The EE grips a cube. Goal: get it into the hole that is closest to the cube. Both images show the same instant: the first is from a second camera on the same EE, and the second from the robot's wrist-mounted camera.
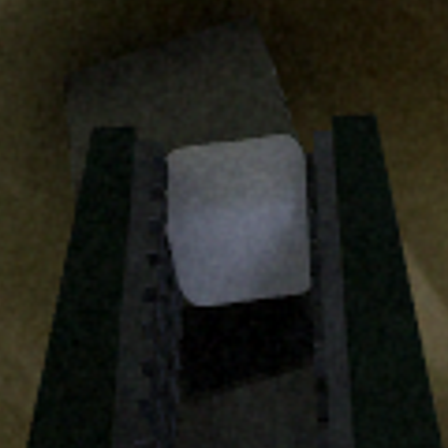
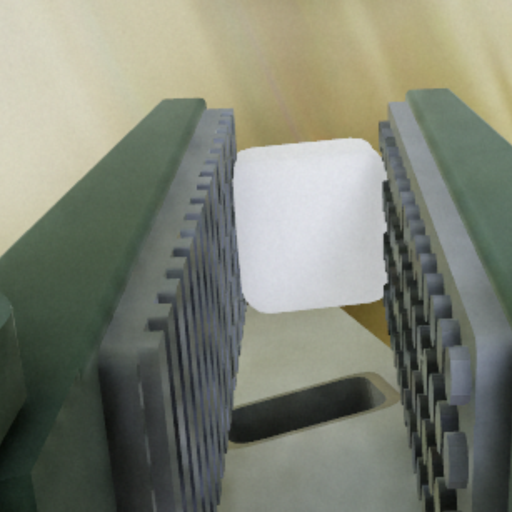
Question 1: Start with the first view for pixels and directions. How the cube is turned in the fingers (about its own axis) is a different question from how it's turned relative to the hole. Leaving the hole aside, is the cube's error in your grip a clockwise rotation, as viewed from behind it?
No
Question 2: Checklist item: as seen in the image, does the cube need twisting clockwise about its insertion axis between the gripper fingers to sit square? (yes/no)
Yes
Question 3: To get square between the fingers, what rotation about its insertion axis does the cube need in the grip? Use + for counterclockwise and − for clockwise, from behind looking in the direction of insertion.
-6°
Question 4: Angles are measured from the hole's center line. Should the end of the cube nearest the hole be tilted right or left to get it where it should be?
right
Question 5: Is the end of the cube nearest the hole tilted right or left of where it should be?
left
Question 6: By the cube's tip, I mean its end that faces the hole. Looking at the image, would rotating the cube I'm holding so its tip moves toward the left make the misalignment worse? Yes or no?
Yes
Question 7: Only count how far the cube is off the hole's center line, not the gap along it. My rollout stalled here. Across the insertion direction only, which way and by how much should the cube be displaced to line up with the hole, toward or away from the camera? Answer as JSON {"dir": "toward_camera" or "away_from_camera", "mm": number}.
{"dir": "away_from_camera", "mm": 2.9}
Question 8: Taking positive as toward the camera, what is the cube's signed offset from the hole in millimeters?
+2.9 mm
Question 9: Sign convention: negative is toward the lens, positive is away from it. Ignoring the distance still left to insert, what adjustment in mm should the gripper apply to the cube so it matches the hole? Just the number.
2.9
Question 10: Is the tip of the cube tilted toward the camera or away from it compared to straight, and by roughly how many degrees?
Away from the camera, 8°
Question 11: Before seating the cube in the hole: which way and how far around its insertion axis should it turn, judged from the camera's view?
counterclockwise 5°
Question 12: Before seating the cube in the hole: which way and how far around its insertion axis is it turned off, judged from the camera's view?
clockwise 5°
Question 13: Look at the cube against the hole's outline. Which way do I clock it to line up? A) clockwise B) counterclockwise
B
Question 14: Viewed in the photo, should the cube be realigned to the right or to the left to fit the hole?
Left
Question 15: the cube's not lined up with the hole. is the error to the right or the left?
to the right
